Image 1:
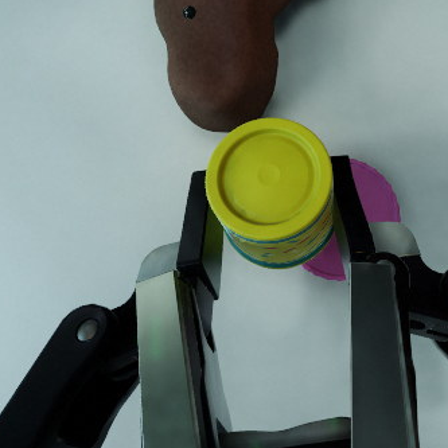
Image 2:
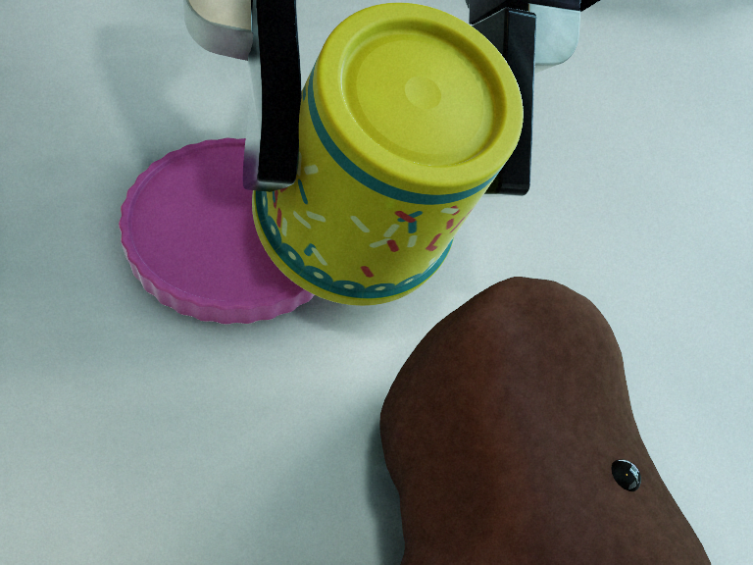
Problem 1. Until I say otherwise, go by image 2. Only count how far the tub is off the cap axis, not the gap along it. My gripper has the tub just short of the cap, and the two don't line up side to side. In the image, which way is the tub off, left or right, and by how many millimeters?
Right, 27.0 mm
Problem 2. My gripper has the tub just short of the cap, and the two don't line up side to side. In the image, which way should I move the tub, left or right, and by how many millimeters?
Left, 27.0 mm
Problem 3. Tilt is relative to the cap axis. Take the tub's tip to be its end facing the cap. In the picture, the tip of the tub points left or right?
left
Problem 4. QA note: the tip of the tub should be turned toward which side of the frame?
Right
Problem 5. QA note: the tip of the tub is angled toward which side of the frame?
Left
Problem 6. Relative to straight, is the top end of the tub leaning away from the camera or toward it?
It leans 13 degrees toward the camera.
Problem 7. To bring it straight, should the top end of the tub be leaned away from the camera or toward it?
Lean it 13 degrees away from the camera.
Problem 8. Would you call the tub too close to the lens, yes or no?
Yes
